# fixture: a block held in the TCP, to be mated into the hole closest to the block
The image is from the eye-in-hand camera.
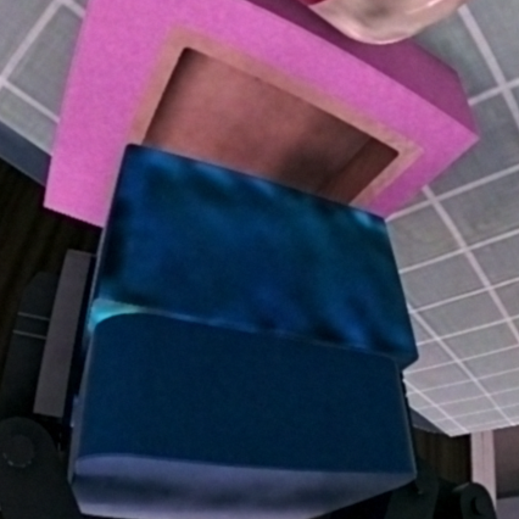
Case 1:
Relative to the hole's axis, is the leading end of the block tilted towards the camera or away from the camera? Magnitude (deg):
away, 4.3°
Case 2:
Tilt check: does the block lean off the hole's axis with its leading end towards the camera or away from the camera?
away
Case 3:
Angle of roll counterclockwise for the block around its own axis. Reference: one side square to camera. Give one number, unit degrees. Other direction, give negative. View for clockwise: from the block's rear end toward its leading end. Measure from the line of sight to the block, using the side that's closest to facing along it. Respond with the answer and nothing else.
-19.4
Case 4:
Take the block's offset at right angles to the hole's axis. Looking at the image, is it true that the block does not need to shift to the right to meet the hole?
No
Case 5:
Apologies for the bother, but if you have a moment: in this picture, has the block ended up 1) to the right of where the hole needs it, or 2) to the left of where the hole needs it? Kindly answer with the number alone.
2
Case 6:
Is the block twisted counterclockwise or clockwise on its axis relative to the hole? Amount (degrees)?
counterclockwise, 3.3°
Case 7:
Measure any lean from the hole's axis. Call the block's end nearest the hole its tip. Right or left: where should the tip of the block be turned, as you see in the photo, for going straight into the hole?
right
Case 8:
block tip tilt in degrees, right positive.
-8.1
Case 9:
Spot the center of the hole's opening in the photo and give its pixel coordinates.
[246, 174]
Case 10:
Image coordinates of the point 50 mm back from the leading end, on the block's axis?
[219, 451]
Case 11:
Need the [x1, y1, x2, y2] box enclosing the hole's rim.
[119, 45, 401, 263]
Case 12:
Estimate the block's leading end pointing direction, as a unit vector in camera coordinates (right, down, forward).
[-0.04, -0.83, 0.56]
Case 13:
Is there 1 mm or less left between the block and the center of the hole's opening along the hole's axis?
no
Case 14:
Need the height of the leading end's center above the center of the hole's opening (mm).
34.1 mm
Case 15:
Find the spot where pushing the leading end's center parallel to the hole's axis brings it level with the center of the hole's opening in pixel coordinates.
[237, 174]
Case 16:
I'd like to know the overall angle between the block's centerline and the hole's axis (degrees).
9.2°
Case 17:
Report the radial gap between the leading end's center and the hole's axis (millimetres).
3.0 mm
